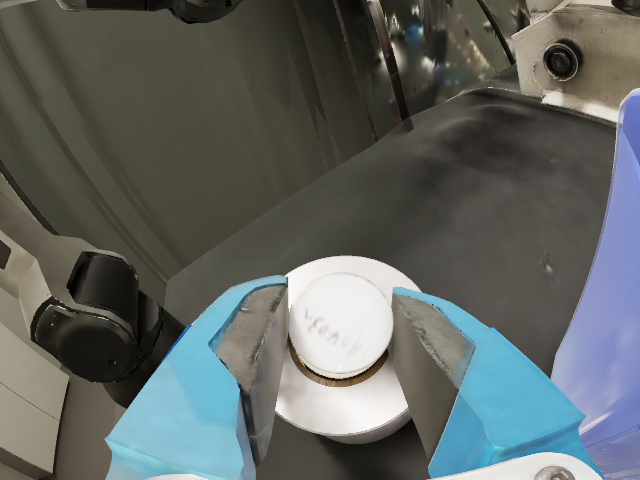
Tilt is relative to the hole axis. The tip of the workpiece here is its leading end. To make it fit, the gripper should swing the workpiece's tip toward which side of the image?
Right

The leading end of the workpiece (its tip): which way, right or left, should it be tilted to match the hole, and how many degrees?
Right, 4°

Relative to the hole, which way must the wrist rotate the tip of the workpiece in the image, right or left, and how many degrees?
Right, 4 degrees

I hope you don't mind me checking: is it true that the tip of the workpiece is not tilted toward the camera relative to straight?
Yes

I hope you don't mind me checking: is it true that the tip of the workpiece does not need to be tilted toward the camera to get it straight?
No

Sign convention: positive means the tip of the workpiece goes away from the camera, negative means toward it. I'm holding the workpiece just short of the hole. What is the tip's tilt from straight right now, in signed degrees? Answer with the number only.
12
